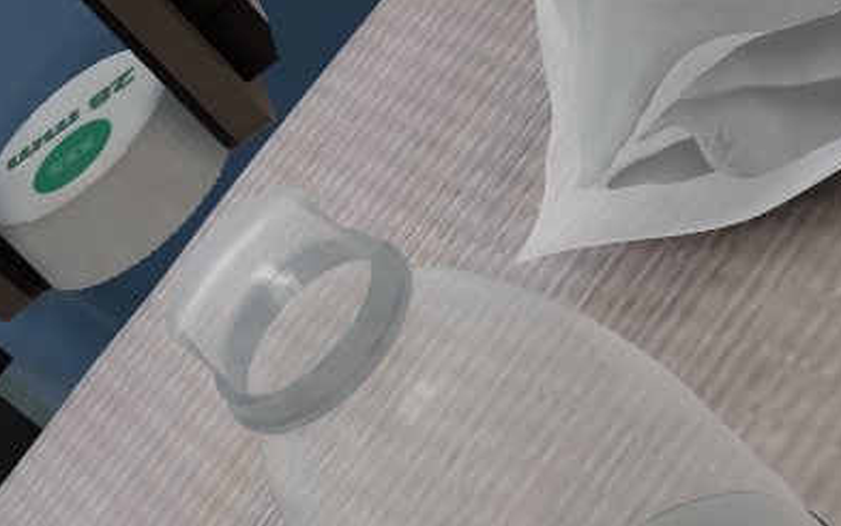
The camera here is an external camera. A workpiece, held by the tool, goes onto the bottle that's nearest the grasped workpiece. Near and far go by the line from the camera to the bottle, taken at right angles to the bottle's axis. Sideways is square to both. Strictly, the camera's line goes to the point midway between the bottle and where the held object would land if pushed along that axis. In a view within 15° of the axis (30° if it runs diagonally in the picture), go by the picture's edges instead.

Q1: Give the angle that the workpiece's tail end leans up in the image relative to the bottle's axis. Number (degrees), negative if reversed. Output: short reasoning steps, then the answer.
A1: Leading end at (137, 199)
10 mm back along its center line: (86, 145)
If it were straight, that would be at (82, 150)
The difference has a component of 6.0 px up in the image
At about 8.0 px/mm, that's 6.0 / 8.0 = 0.8 mm
Its tail end leans asin(0.8 / 10) = 5° that way, so its leading end points down in the image
Answer: +5
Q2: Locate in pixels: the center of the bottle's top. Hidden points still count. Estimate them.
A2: (238, 265)
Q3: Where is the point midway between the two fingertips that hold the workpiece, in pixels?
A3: (97, 153)
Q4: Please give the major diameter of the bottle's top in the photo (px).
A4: 197
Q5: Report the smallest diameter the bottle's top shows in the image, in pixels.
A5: 91
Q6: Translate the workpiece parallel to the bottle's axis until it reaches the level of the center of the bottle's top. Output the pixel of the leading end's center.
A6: (226, 279)
